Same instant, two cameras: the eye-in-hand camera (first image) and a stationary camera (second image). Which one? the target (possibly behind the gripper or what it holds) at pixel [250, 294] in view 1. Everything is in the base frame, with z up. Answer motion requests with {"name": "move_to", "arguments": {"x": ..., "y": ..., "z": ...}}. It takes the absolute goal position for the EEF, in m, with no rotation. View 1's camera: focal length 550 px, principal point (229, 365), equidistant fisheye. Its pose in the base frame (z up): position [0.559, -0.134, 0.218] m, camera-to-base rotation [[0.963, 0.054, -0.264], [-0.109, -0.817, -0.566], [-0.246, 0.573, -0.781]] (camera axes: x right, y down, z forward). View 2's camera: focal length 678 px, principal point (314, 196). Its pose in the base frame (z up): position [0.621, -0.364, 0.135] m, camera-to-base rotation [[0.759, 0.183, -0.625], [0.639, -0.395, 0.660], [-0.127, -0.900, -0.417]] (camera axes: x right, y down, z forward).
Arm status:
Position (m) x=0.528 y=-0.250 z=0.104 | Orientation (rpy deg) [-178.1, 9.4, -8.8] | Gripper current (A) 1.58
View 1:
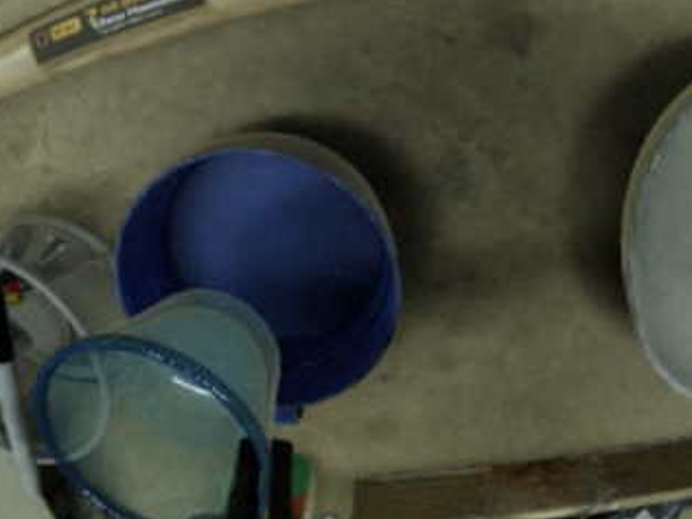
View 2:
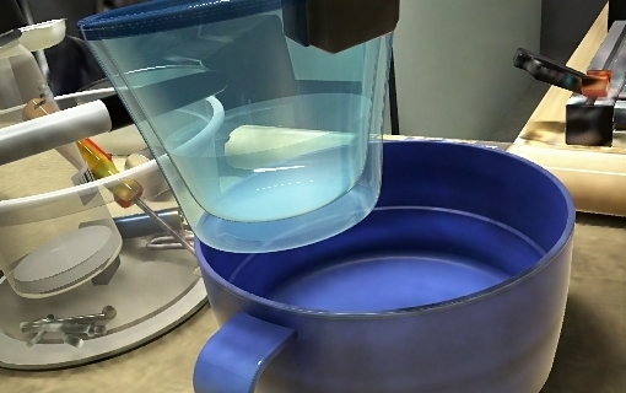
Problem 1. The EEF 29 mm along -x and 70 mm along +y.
{"name": "move_to", "arguments": {"x": 0.499, "y": -0.180, "z": 0.104}}
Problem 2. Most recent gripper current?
1.58 A
